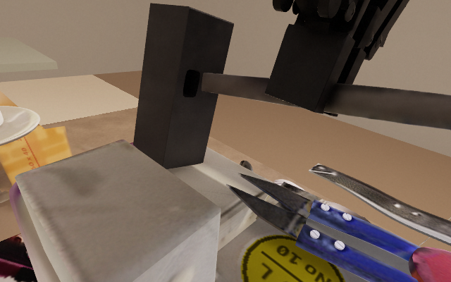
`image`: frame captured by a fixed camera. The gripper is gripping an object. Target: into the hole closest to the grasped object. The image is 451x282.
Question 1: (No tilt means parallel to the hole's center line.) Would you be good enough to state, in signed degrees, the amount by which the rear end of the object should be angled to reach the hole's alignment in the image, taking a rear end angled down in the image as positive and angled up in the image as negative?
+10°

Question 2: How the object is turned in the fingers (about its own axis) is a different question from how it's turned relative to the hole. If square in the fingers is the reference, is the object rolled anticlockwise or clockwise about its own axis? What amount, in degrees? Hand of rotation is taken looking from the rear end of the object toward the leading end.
Anticlockwise, 3°

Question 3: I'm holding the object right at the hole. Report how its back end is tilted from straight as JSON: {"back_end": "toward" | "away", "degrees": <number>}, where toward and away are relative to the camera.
{"back_end": "away", "degrees": 3}

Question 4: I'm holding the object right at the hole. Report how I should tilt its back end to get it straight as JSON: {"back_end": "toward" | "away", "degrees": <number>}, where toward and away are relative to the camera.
{"back_end": "toward", "degrees": 3}

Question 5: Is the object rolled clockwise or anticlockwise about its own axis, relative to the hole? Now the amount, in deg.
Clockwise, 2°

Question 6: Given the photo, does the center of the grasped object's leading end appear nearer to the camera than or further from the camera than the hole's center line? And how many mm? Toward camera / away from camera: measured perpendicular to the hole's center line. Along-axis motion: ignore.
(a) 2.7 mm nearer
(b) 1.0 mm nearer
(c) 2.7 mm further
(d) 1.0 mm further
b

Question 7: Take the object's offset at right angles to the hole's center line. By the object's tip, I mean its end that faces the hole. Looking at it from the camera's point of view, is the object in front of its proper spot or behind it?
front

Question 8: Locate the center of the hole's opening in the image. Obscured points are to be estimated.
(191, 83)

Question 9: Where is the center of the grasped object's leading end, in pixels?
(204, 82)

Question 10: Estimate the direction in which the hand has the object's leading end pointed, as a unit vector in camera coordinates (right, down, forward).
[-0.75, -0.23, 0.62]

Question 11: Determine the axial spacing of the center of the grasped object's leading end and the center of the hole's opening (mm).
9.0 mm

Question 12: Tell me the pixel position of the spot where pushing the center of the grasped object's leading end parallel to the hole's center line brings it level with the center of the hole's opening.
(192, 77)

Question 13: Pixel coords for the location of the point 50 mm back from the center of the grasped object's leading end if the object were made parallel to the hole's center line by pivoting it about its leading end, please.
(302, 120)
